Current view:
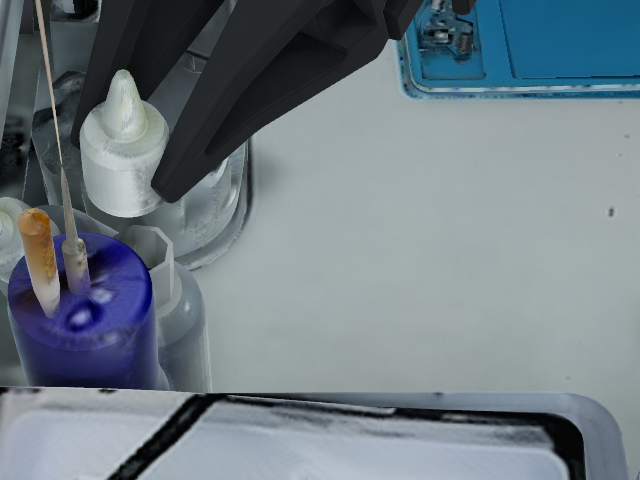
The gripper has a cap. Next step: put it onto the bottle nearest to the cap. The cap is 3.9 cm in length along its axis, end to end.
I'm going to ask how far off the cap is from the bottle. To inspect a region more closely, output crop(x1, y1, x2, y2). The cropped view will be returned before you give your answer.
crop(0, 0, 370, 370)
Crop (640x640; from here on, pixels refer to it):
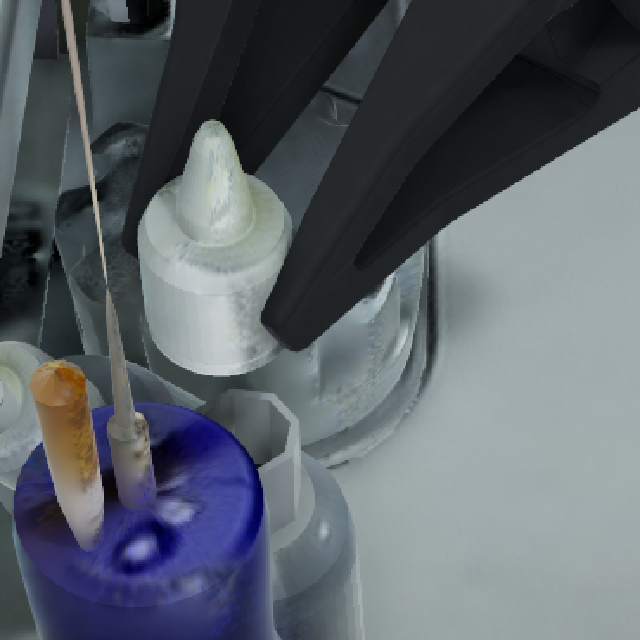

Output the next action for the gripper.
Move the cap 2.4 mm right and 2.9 mm away from the camera. Then guide it straight on.

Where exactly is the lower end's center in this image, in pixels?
(222, 316)

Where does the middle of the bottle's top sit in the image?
(244, 432)

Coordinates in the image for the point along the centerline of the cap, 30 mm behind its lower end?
(216, 179)

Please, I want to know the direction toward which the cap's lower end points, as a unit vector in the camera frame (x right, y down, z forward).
[-0.07, 0.61, 0.79]

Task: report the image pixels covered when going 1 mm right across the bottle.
6.3

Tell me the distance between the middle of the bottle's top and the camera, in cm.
41.5 cm

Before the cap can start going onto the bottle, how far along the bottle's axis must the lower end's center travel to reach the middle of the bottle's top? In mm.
33.2 mm

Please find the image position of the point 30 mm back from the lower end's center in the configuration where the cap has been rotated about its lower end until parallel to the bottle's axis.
(214, 181)

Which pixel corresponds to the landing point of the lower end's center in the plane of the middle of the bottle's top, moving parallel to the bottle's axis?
(230, 447)
